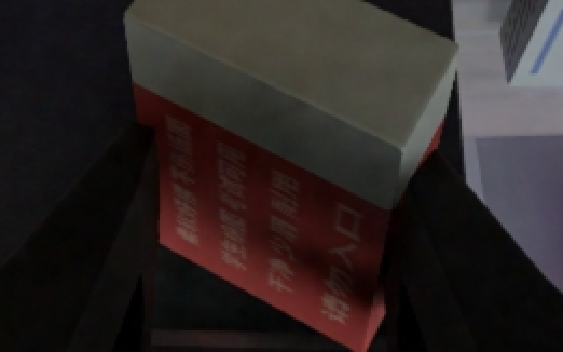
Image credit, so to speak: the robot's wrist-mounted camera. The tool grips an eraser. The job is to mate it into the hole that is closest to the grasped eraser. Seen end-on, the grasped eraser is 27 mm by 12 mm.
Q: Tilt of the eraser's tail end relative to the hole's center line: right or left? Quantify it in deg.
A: 1° left
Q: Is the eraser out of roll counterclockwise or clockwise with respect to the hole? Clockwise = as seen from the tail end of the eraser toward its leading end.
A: Clockwise
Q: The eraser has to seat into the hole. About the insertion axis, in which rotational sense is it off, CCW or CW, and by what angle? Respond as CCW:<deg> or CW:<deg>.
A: CW:28
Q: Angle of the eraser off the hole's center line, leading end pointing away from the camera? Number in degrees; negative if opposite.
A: -7
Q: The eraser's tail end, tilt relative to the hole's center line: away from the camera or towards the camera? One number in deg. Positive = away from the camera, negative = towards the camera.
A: +7
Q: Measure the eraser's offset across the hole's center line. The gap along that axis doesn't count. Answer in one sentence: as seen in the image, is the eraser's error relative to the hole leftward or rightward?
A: Its error is rightward.
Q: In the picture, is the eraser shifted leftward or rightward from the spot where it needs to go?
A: It's shifted rightward.
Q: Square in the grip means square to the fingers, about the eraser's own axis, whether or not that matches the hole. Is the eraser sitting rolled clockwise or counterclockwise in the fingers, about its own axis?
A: Clockwise
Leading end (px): (280, 253)
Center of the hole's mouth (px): (272, 265)
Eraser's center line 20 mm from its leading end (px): (284, 166)
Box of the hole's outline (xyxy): [138, 199, 404, 336]
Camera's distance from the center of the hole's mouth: 14.2 cm
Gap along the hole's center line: 4 mm
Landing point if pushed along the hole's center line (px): (279, 264)
